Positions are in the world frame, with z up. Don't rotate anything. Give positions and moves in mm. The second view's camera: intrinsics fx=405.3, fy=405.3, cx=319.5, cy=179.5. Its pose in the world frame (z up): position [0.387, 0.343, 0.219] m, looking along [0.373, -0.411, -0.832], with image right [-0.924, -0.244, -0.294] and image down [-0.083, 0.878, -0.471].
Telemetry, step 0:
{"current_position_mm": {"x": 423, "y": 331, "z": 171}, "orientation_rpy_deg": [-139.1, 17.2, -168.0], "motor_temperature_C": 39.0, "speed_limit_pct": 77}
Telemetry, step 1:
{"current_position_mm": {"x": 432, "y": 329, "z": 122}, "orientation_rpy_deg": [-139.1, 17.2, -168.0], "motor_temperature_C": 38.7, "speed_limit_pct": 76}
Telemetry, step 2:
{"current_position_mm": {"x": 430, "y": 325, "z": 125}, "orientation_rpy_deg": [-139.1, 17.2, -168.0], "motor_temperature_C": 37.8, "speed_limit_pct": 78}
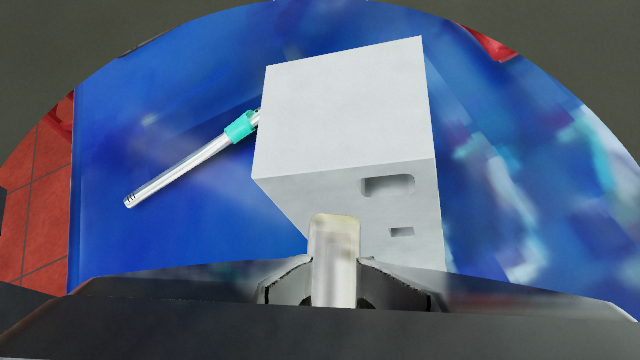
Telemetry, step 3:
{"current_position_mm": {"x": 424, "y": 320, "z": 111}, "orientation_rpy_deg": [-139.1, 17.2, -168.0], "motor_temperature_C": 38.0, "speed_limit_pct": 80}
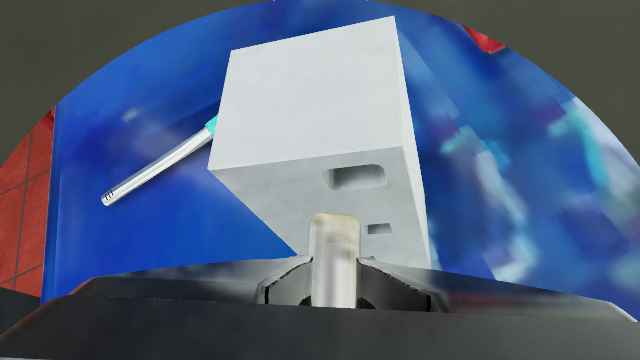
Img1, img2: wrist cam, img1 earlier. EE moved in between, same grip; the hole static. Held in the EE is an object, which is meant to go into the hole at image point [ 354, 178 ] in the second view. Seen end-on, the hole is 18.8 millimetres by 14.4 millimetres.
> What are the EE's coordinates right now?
{"x": 424, "y": 320, "z": 111}
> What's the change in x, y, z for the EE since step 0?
{"x": 1, "y": -11, "z": -60}
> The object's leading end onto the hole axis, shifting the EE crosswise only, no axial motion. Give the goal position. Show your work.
Now at {"x": 424, "y": 320, "z": 111}
Move by {"x": -6, "y": -1, "z": 0}
x: 424 - 6 = 418
y: 320 - 1 = 319
z: 111 + 0 = 111
Final answer: {"x": 418, "y": 319, "z": 111}
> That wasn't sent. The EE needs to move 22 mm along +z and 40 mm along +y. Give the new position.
{"x": 424, "y": 360, "z": 133}
